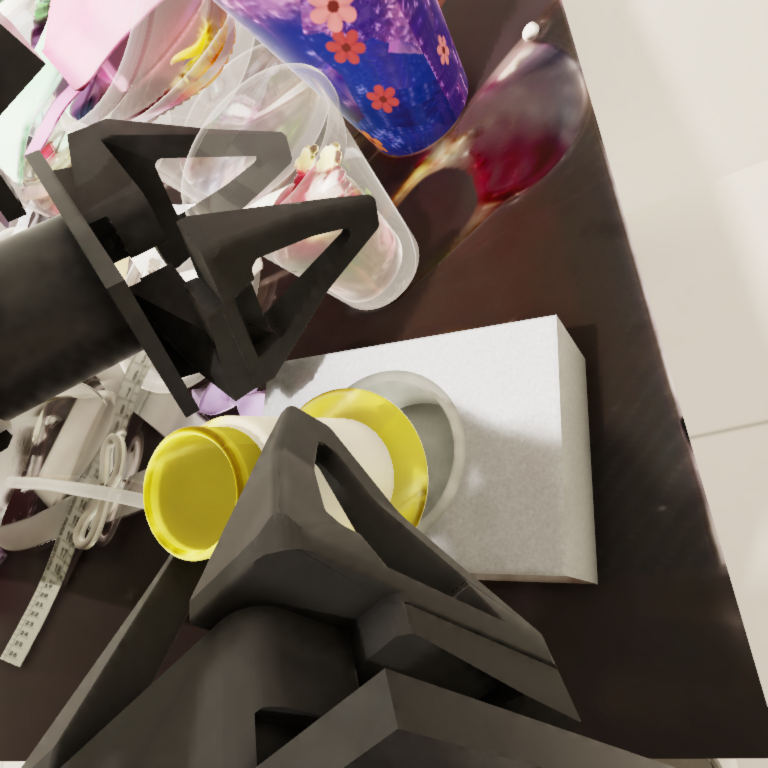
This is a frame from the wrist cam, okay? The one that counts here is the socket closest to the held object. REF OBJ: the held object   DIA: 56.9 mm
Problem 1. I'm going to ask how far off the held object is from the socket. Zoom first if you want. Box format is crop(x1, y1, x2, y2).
crop(100, 280, 530, 710)
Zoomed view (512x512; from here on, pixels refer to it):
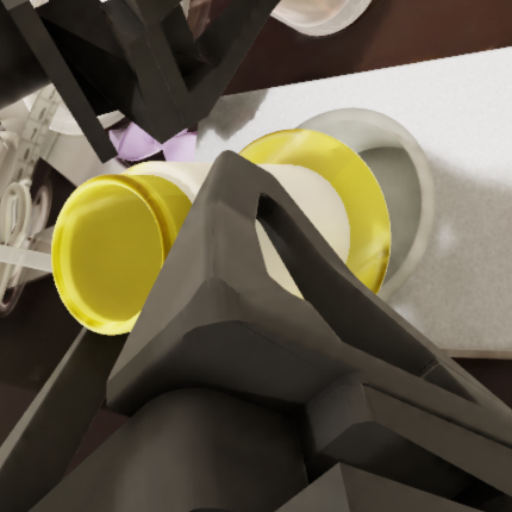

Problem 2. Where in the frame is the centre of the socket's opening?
(333, 209)

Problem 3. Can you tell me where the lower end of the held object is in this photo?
(294, 234)

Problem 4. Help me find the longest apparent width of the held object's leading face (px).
213 px

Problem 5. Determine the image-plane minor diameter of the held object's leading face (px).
180 px

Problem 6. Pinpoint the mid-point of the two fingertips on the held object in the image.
(197, 222)

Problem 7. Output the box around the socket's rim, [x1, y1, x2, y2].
[256, 120, 421, 306]

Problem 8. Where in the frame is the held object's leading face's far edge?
(214, 202)

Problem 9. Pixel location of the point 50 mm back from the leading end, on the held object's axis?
(171, 246)

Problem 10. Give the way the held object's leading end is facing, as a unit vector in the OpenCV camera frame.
[0.47, 0.08, 0.88]

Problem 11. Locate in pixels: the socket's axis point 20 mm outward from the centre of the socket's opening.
(299, 194)

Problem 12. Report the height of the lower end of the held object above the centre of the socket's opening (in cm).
2.70 cm

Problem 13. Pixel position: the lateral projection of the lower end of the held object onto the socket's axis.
(286, 188)

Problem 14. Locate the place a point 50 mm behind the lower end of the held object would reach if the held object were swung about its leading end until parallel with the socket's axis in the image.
(169, 188)

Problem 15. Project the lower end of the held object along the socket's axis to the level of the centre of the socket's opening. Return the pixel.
(343, 251)

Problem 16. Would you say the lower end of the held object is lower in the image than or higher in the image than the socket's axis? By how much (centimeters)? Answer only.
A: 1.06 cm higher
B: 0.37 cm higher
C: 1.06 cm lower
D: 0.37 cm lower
C

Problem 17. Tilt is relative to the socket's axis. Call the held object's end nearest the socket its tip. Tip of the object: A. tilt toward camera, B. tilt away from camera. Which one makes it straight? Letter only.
A

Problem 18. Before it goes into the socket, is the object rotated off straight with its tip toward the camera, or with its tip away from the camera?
It's rotated with its tip away from the camera.

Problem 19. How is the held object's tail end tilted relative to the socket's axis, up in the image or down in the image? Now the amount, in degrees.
Down, 13 deg

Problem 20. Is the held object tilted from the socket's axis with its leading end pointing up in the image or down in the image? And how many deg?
Up, 13 deg

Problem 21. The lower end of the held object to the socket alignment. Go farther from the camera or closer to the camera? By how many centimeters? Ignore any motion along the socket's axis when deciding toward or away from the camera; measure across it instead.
Farther, 0.86 cm

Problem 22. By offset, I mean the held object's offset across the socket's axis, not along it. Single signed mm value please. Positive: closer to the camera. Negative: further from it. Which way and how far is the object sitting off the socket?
8.6

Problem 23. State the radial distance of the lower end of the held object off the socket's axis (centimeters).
1.37 cm
